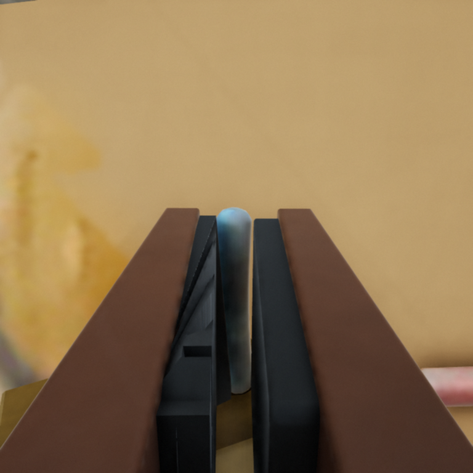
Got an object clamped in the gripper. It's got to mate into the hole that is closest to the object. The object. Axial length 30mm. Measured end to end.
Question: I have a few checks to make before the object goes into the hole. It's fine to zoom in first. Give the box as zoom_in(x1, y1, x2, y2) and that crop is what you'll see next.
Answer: zoom_in(70, 180, 320, 430)
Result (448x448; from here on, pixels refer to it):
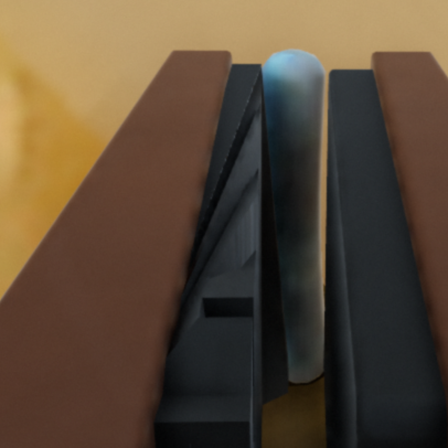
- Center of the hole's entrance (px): (301, 363)
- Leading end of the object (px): (301, 372)
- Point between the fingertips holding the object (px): (300, 225)
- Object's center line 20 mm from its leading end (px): (296, 174)
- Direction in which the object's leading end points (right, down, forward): [0.02, 0.90, 0.44]
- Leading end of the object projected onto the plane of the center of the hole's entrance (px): (303, 386)
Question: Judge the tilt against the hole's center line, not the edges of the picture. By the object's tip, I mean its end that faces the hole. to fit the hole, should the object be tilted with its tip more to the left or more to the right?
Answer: right
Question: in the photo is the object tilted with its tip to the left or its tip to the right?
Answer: left
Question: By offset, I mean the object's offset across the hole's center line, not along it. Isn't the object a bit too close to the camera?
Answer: Yes
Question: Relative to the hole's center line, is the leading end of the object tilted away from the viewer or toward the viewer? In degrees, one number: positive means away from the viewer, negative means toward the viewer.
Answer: 1.8
